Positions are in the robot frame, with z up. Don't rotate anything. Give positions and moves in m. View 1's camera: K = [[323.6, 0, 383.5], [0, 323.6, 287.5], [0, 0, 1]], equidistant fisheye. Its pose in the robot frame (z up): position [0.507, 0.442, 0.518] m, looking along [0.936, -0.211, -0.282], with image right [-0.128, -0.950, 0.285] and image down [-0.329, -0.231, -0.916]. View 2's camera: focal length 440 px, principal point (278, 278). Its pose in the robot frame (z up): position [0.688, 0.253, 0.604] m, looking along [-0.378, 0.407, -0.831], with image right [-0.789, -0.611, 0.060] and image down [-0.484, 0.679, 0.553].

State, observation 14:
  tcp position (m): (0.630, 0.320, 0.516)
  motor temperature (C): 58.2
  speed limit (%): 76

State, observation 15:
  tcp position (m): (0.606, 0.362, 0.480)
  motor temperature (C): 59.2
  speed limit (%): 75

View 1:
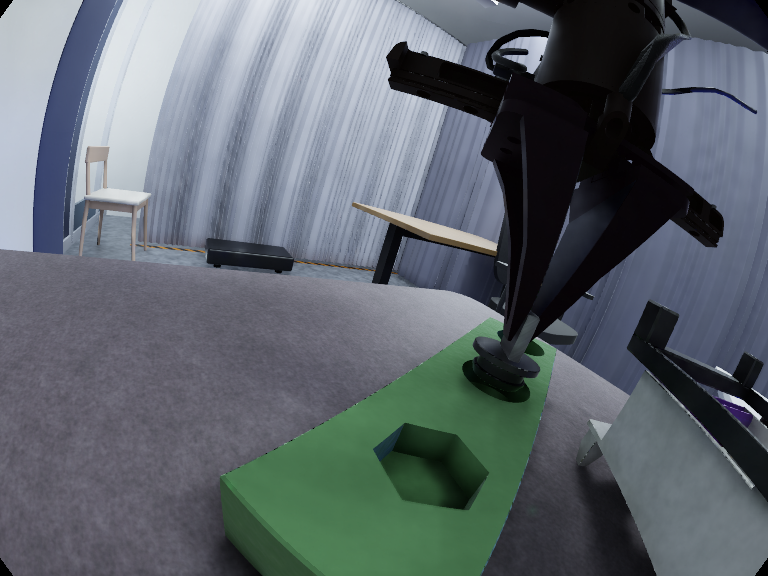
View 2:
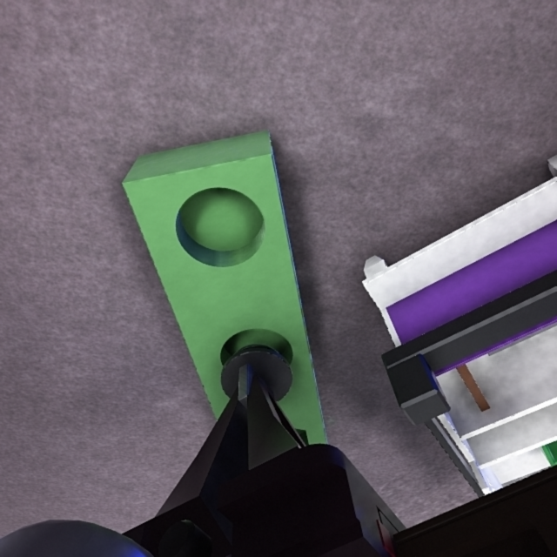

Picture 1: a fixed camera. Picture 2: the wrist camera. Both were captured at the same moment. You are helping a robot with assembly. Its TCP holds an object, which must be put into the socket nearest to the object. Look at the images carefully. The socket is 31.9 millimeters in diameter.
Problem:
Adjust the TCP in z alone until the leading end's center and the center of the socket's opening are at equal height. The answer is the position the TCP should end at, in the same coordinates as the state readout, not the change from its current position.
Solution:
(0.606, 0.362, 0.479)
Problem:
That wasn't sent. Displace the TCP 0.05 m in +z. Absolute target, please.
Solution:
(0.606, 0.362, 0.530)
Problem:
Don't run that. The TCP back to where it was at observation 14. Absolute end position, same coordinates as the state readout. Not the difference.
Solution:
(0.630, 0.320, 0.516)
